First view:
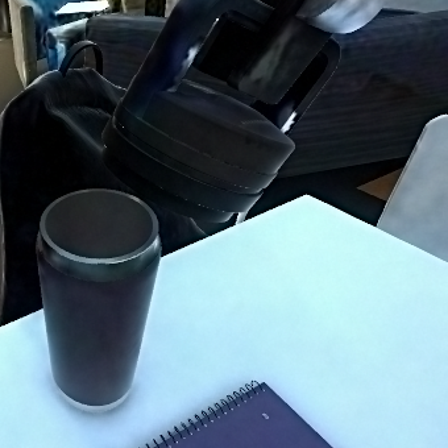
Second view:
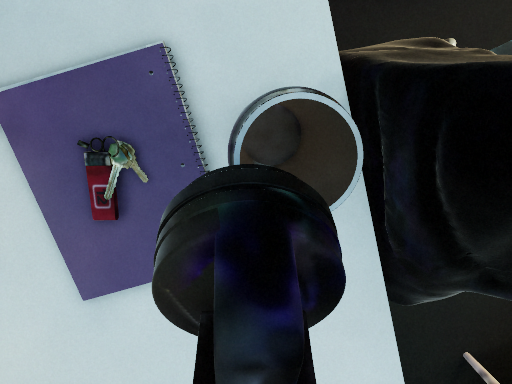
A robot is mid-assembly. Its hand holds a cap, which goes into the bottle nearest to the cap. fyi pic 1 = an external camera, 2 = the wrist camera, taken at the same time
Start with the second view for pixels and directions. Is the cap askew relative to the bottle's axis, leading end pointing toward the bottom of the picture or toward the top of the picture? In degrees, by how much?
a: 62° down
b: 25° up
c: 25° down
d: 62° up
b
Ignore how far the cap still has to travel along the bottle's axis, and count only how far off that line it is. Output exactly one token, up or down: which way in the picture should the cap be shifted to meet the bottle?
up
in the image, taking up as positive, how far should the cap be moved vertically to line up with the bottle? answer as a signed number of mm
+24 mm
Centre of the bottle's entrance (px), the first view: [97, 221]
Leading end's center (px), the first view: [164, 179]
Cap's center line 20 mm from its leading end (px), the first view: [187, 143]
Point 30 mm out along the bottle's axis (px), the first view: [98, 182]
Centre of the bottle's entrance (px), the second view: [299, 160]
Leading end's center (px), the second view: [247, 225]
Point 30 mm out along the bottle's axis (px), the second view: [308, 168]
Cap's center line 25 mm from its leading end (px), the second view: [249, 268]
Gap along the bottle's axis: 47 mm
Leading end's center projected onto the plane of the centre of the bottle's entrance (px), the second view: [245, 199]
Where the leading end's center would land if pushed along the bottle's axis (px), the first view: [151, 246]
